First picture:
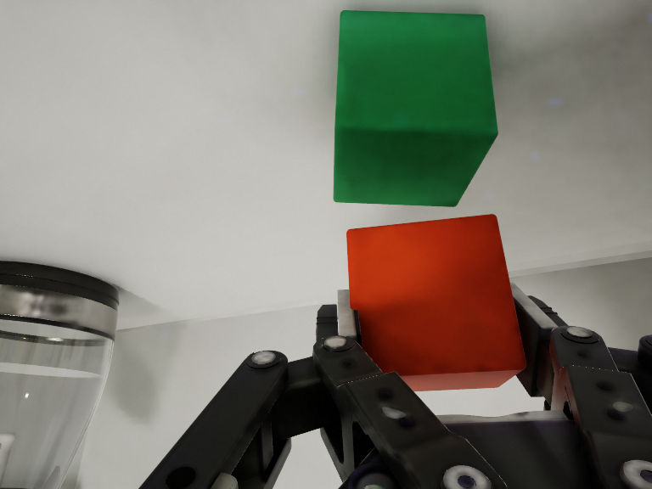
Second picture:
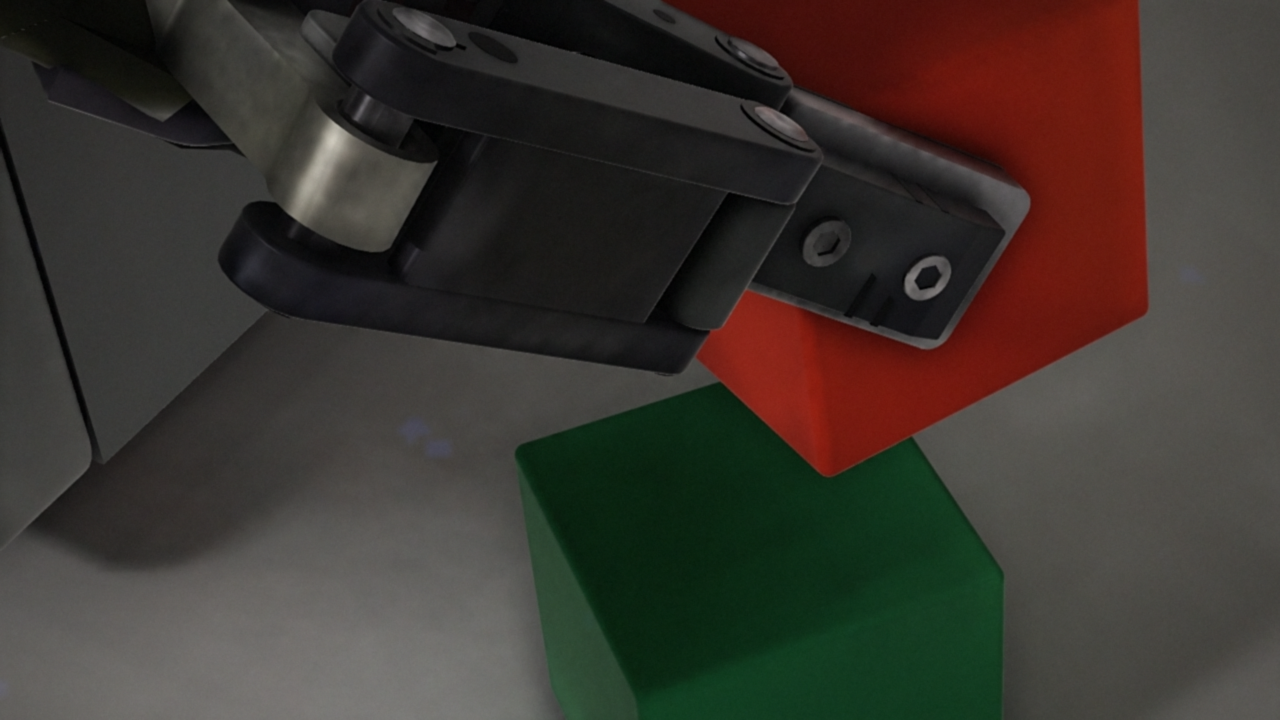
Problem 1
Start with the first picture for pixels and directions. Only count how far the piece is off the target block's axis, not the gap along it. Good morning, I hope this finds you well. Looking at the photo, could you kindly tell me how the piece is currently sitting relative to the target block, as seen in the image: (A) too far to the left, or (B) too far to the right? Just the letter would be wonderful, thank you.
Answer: B
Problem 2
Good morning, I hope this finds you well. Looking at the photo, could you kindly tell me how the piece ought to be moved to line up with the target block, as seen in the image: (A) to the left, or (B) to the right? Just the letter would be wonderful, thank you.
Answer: A
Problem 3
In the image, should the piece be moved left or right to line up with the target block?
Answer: Left
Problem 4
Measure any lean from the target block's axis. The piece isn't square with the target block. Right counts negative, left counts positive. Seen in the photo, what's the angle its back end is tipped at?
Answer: -5°
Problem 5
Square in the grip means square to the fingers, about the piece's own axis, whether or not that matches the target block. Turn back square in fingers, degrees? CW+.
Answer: +8°
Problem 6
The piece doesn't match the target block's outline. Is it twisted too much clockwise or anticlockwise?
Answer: anticlockwise
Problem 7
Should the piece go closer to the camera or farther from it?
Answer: Closer
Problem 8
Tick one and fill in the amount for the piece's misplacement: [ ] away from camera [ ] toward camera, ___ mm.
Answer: Away from camera, 24.0 mm
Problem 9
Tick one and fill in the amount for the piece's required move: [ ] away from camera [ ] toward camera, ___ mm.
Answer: Toward camera, 24.0 mm
